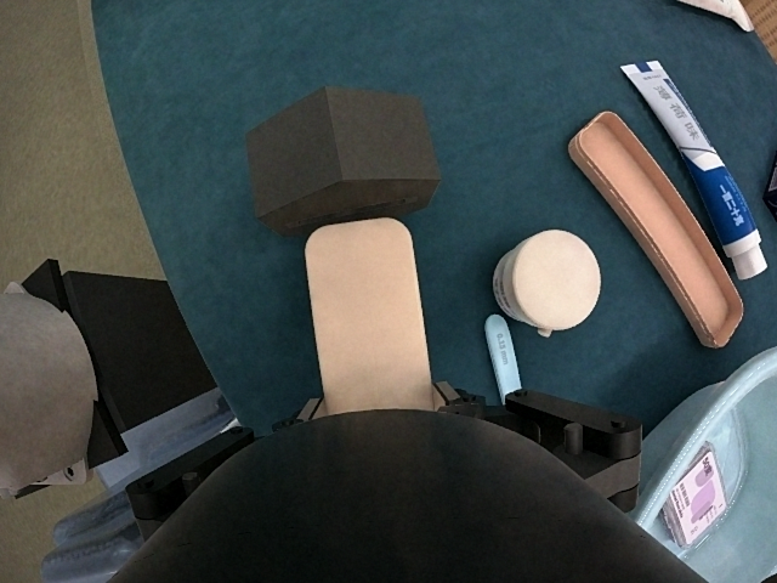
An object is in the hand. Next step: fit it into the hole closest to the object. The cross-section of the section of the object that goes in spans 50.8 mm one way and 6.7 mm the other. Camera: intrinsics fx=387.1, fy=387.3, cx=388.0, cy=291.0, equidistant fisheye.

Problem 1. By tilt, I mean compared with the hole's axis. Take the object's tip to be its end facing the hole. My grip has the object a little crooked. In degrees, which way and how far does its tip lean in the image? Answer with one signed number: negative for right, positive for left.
-4.1°
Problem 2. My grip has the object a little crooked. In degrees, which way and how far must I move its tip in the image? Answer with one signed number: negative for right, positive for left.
4.1°
